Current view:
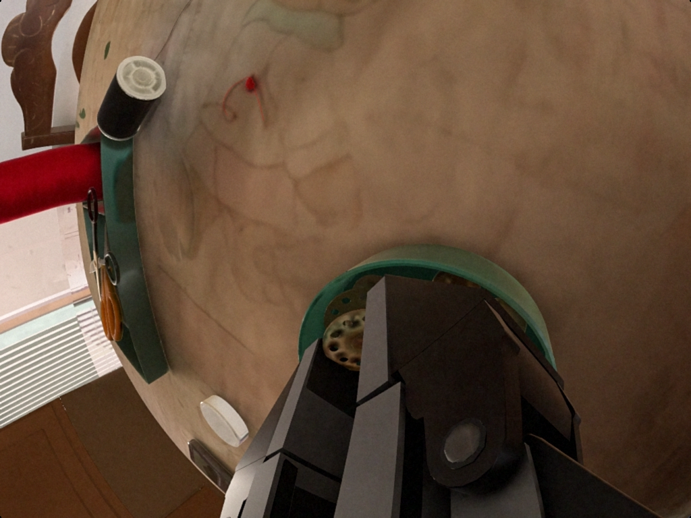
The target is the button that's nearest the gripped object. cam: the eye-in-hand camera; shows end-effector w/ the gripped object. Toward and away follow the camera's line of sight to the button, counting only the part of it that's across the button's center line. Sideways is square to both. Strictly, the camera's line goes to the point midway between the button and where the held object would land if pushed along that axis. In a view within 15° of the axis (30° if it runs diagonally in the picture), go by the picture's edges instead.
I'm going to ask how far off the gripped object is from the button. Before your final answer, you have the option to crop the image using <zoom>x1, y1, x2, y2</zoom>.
<zoom>310, 260, 450, 400</zoom>
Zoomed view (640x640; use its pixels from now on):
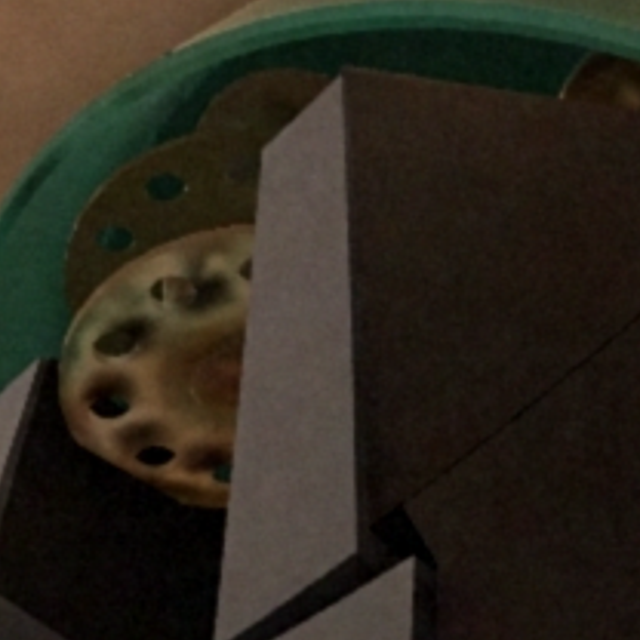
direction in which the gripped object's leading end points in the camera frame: [-0.03, -0.44, 0.90]
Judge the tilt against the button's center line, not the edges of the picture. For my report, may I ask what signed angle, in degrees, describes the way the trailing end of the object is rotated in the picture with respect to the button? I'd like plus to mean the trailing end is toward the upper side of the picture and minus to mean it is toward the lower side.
-29°
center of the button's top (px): (294, 192)
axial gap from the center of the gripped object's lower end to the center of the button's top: 0.0145 m
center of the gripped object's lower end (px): (230, 267)
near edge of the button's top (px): (372, 115)
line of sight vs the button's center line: 34°
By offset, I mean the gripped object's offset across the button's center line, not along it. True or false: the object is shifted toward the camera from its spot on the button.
True
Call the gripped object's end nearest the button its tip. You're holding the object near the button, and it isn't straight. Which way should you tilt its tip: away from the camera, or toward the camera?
toward
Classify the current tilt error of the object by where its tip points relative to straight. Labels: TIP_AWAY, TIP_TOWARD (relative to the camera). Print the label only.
TIP_AWAY
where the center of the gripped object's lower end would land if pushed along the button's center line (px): (322, 177)
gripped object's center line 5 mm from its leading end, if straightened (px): (192, 304)
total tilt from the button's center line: 32°
